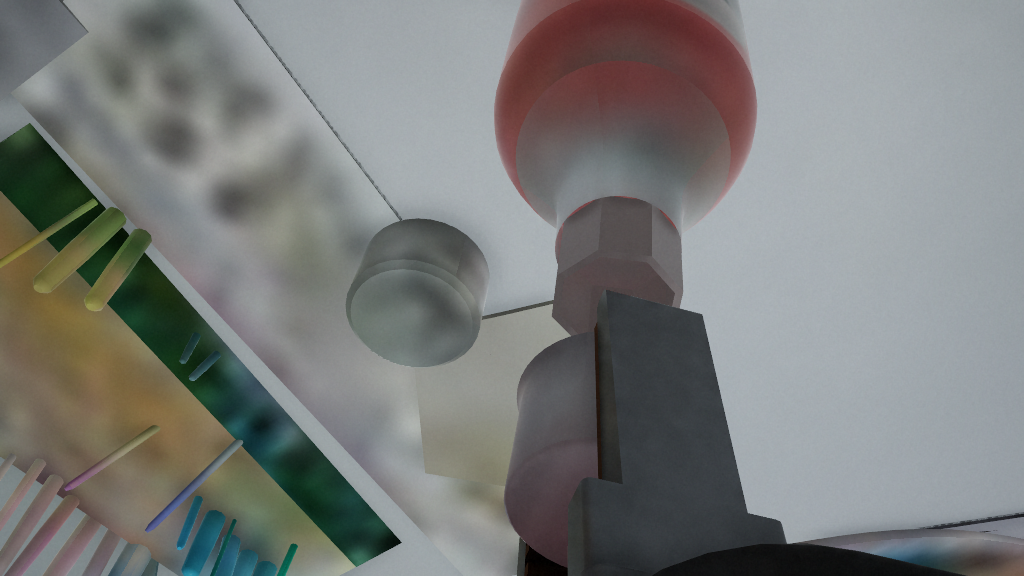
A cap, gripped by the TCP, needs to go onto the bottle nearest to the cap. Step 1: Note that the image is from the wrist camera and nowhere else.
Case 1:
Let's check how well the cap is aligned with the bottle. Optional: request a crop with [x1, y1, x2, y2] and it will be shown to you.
[410, 100, 790, 480]
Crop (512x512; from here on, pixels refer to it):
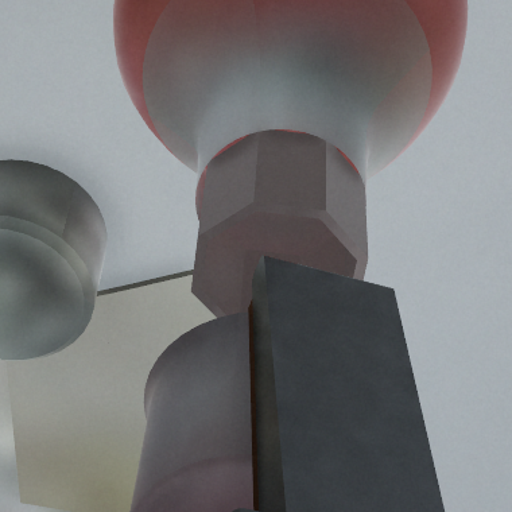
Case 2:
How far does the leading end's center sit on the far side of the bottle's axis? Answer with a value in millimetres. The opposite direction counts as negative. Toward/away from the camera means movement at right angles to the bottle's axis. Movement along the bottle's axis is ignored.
1.7
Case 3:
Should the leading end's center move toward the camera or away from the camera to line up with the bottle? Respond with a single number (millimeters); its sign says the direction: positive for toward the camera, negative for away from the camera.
1.7
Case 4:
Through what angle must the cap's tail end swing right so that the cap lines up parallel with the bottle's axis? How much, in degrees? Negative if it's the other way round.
1
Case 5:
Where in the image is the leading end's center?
(274, 413)
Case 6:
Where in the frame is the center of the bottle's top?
(277, 275)
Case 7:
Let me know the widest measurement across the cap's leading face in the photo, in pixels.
265 px
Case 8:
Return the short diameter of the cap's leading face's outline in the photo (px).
191 px
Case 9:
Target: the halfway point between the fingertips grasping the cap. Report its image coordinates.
(264, 405)
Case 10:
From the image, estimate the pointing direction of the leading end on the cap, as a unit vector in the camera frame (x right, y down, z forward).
[0.14, -0.59, 0.79]
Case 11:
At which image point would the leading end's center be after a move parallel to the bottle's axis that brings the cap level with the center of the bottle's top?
(279, 285)
